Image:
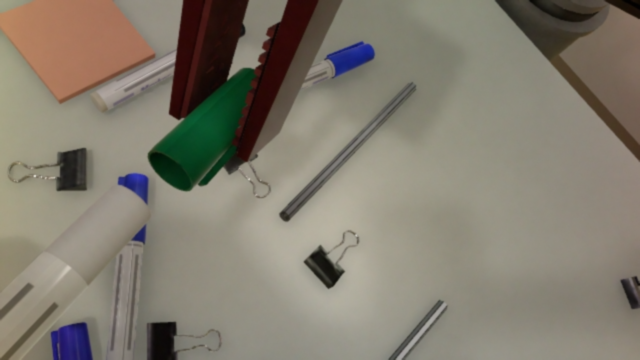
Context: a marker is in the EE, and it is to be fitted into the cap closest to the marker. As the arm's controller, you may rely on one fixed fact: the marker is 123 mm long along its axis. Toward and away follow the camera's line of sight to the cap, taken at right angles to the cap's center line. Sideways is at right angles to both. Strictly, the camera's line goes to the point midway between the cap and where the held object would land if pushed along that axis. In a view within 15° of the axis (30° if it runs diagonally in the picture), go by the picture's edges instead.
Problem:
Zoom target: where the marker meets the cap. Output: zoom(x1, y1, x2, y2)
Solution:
zoom(0, 110, 250, 360)
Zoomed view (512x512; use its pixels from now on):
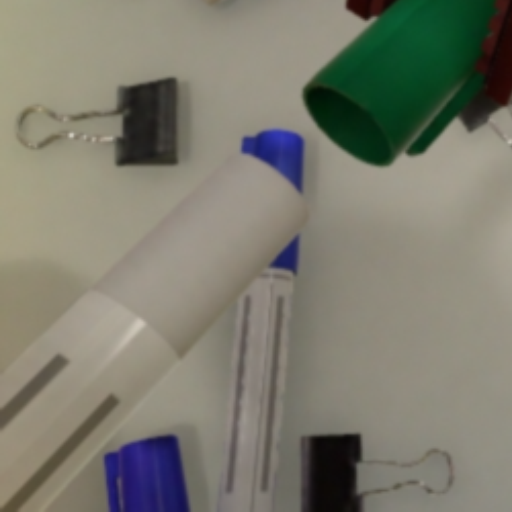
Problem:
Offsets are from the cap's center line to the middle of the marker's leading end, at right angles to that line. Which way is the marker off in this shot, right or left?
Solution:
It's off to the left.
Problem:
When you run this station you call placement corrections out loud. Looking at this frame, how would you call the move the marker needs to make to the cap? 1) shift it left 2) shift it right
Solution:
2
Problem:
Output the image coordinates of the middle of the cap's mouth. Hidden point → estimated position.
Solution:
(348,125)
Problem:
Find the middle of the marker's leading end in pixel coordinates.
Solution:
(271,186)
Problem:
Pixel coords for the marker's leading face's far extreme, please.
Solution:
(259,199)
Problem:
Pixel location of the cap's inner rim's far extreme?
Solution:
(334,140)
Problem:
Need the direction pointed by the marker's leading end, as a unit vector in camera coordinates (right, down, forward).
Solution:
[0.47, -0.67, 0.57]
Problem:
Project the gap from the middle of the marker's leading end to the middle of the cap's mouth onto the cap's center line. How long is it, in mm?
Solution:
13.2 mm
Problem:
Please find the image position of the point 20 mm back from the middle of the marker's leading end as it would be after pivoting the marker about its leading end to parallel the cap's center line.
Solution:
(157,302)
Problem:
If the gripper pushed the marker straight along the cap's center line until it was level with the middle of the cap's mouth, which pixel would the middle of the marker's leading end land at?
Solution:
(337,120)
